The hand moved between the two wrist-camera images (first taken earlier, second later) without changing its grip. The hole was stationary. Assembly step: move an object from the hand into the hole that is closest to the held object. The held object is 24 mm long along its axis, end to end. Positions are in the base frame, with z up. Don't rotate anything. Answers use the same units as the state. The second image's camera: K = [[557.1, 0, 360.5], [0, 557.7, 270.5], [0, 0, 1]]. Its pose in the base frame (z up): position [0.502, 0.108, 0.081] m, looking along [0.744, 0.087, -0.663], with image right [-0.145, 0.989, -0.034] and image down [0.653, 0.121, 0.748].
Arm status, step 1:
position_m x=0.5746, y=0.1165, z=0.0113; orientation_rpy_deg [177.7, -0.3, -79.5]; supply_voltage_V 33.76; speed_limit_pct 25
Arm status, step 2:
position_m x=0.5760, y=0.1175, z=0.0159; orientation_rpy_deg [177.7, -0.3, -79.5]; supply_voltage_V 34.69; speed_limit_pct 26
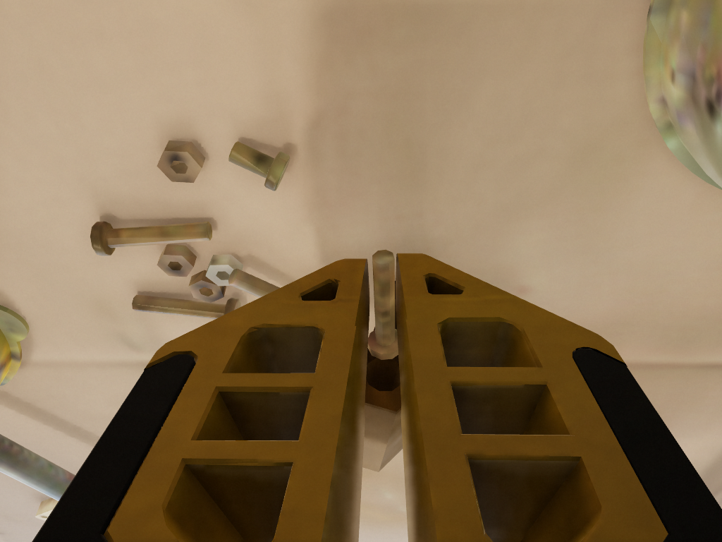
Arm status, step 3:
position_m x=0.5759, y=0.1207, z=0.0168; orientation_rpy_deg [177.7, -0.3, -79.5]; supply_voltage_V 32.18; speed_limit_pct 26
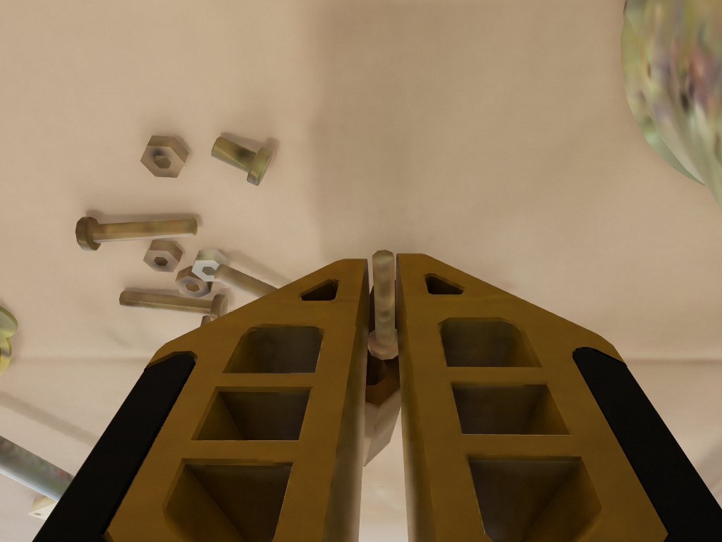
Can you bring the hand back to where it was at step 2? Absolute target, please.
x=0.5760, y=0.1175, z=0.0159
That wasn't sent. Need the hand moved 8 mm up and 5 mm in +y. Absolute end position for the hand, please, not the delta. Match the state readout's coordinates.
x=0.5759, y=0.1257, z=0.0248
